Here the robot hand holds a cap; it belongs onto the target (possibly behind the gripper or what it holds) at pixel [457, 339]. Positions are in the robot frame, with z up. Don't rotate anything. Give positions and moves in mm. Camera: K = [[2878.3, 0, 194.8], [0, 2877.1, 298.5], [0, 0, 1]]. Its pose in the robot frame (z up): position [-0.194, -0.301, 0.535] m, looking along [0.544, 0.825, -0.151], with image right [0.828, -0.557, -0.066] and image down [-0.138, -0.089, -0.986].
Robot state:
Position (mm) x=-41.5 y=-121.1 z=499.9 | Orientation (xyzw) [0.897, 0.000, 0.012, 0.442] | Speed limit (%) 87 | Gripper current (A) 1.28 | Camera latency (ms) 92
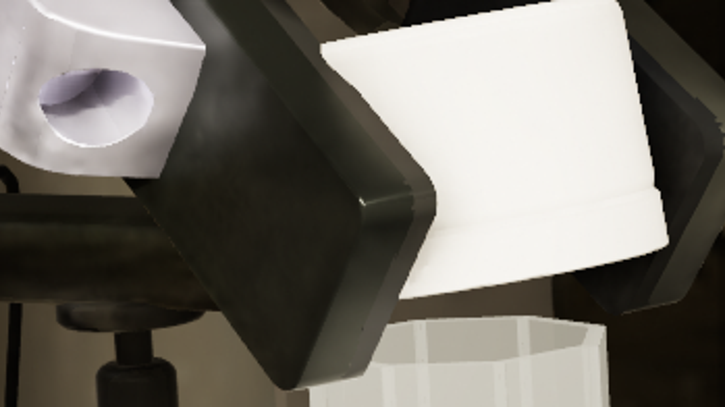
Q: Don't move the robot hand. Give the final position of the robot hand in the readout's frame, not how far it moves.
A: x=-41.5 y=-121.1 z=499.9
